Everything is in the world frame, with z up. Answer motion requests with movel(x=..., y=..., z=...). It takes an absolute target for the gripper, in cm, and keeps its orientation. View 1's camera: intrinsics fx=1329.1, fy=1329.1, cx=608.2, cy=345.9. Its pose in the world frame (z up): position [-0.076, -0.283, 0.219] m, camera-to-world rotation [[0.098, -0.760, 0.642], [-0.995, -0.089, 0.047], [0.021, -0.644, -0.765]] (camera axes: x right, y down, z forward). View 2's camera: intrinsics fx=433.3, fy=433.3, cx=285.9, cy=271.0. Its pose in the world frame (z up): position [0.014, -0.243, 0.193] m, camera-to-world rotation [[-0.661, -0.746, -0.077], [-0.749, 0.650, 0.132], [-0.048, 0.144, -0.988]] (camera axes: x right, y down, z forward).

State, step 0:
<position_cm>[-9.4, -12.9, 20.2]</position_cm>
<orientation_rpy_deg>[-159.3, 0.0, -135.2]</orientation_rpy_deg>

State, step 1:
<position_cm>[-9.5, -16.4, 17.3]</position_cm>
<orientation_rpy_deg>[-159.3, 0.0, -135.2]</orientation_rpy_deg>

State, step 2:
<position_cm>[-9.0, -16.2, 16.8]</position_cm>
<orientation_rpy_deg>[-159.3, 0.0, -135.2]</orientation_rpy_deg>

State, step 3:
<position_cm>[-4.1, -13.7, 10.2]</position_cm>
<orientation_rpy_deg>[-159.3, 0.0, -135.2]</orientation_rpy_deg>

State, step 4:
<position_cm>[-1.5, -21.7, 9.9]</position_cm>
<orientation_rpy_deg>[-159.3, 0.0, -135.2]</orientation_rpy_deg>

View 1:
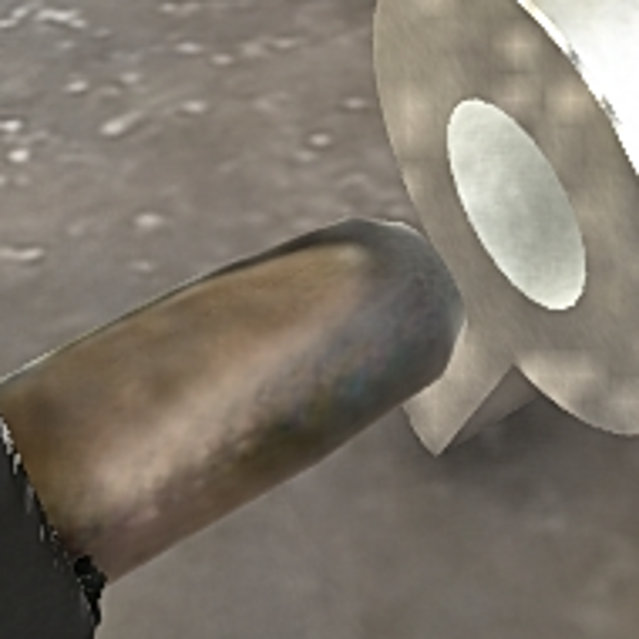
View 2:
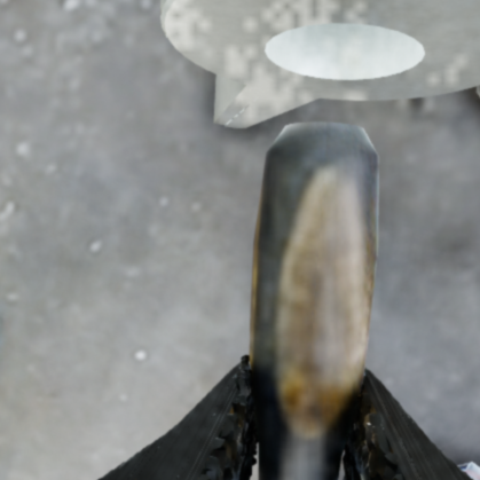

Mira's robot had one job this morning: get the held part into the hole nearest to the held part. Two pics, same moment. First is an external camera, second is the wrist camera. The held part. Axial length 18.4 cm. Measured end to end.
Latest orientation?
[-159.3, 0.0, -135.2]

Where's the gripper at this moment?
[-1.5, -21.7, 9.9]

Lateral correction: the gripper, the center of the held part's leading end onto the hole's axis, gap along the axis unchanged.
movel(x=-1.6, y=-21.8, z=10.5)
